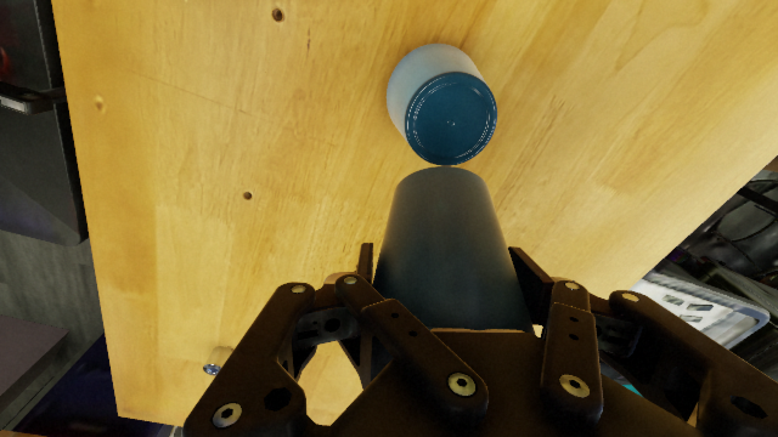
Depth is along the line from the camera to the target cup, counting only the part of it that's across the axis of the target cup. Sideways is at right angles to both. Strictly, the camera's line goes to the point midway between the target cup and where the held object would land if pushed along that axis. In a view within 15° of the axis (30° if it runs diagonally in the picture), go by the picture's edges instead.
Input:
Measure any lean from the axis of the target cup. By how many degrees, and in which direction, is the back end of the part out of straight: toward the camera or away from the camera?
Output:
23.9°, away from the camera
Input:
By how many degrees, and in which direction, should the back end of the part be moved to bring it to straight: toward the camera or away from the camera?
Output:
23.9°, toward the camera
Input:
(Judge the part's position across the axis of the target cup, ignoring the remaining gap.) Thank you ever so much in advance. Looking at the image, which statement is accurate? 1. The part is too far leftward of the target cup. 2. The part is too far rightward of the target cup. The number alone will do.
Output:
1
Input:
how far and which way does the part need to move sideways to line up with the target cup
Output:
22.6 mm right
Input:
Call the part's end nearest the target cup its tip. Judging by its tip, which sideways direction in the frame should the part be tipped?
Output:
Left
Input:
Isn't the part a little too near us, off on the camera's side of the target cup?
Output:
No
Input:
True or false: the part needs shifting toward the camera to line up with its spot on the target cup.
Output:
True
